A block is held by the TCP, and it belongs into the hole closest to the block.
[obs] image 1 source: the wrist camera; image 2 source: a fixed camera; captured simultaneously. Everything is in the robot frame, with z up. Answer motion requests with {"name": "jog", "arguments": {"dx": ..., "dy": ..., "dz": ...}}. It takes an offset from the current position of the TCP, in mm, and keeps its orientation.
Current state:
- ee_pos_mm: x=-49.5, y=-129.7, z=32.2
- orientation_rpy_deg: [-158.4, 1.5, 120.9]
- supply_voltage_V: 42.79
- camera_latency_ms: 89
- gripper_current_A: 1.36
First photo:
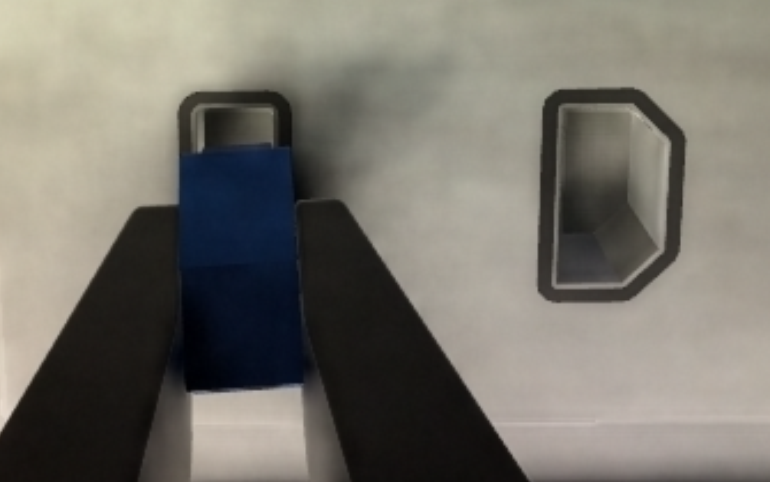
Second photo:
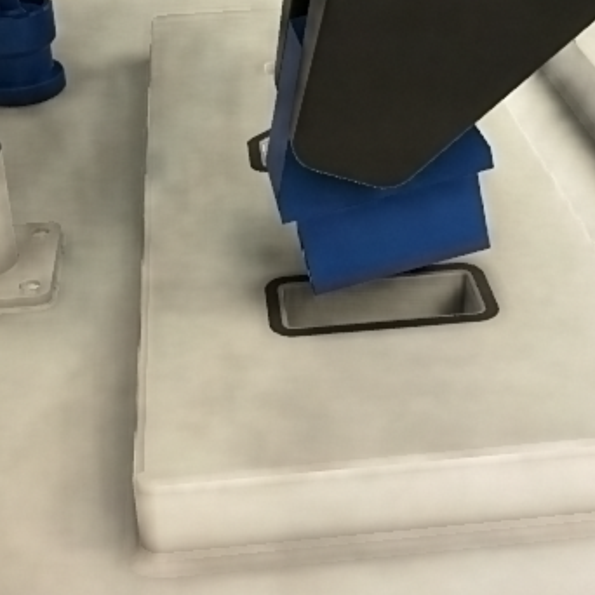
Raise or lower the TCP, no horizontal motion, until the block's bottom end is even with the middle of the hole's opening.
{"name": "jog", "arguments": {"dx": 0.0, "dy": 0.0, "dz": -4.5}}
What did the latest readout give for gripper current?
1.36 A
